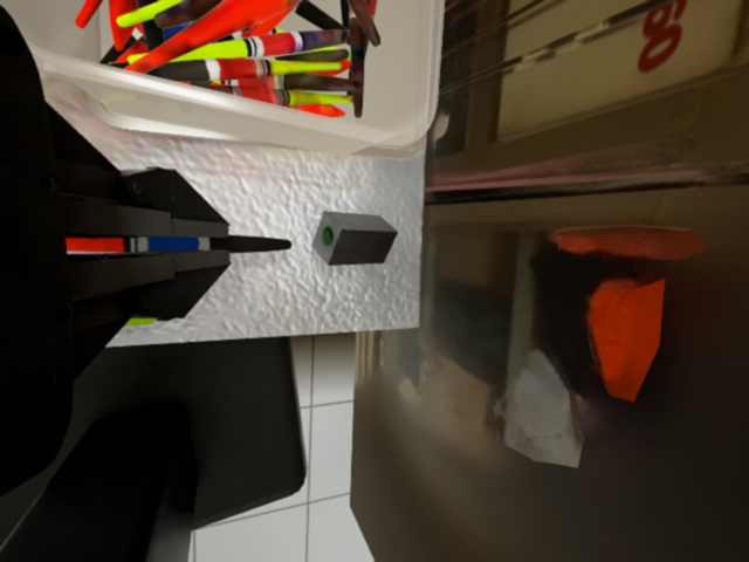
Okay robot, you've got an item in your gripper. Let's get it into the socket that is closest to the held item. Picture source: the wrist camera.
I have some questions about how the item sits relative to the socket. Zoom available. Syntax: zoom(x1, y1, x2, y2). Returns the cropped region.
zoom(210, 180, 360, 330)
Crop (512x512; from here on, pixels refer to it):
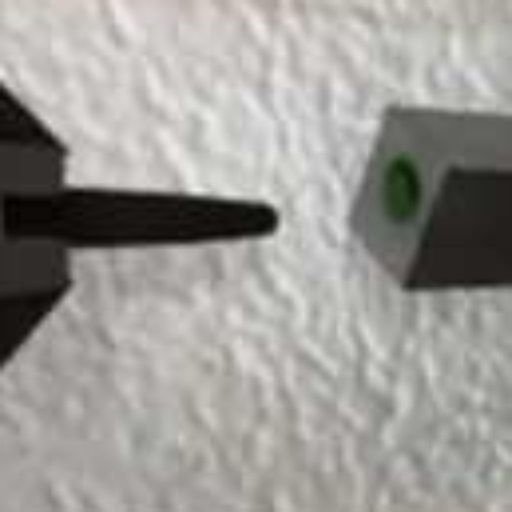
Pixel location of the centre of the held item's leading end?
(274, 219)
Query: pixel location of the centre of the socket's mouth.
(400, 191)
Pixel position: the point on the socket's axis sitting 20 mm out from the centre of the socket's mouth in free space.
(298, 188)
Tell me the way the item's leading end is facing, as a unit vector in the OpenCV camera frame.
[0.76, -0.06, 0.64]
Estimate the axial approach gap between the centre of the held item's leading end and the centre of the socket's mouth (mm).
24
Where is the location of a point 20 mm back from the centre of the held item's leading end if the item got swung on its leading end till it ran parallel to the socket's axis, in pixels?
(153, 219)
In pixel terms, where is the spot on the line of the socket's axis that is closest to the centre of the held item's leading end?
(274, 187)
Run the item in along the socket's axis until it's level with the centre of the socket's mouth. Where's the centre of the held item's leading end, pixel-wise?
(400, 220)
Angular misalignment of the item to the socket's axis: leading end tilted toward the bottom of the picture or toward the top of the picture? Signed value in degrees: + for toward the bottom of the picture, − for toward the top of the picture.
0
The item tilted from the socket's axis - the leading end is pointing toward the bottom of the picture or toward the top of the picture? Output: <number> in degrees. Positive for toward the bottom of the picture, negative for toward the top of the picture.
0
